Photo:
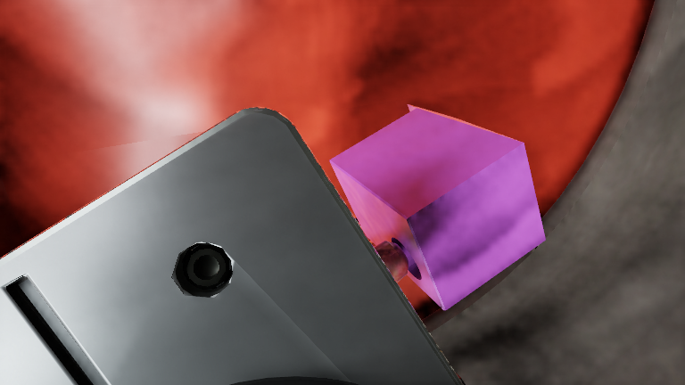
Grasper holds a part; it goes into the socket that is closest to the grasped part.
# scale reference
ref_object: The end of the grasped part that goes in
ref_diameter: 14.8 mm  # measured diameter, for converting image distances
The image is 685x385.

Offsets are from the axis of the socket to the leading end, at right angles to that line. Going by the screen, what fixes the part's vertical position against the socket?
Bring it lower
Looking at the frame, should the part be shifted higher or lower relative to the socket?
Lower
